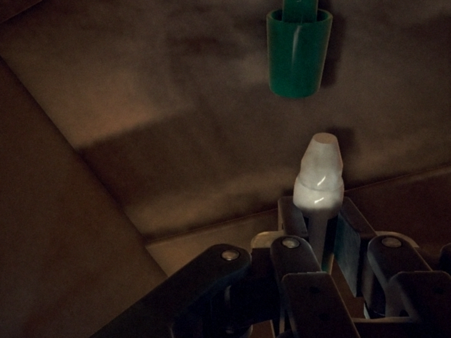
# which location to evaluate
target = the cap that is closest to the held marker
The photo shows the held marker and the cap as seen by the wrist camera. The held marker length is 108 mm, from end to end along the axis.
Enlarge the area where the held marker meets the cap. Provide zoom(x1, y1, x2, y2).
zoom(230, 50, 440, 260)
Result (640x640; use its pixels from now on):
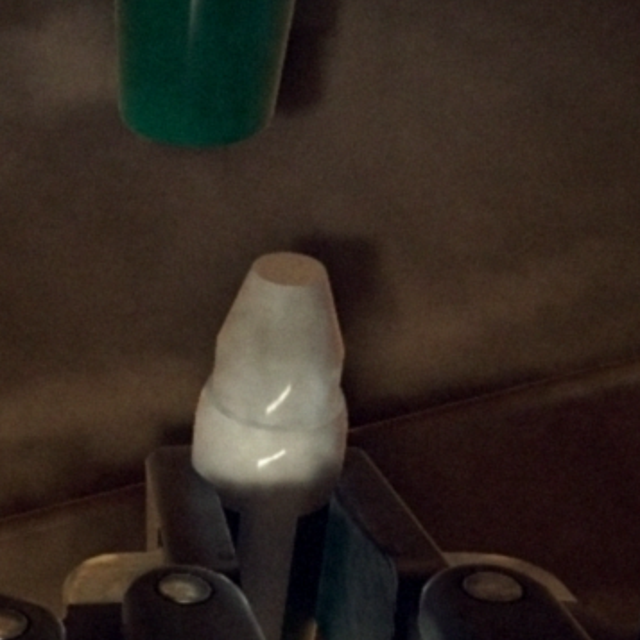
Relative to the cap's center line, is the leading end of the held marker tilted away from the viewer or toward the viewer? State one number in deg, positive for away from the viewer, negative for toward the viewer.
3
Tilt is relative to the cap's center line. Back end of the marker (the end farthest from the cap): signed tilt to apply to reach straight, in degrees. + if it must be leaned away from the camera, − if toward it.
3°
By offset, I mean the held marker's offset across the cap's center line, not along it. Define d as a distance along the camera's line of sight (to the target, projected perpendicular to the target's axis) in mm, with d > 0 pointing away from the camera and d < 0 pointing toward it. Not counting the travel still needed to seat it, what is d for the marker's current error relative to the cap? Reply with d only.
-2
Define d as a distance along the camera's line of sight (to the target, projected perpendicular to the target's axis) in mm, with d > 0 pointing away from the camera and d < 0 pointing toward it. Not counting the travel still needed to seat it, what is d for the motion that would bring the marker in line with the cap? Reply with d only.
2
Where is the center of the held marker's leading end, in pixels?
(289, 268)
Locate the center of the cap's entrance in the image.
(194, 114)
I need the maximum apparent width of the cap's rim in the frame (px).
139
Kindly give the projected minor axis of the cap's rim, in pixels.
56
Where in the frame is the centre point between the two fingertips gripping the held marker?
(248, 516)
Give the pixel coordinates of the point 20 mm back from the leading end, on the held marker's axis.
(271, 416)
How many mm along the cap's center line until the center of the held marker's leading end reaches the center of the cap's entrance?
17 mm
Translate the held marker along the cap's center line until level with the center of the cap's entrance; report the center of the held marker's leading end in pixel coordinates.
(307, 128)
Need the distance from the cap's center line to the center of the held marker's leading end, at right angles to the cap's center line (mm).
12
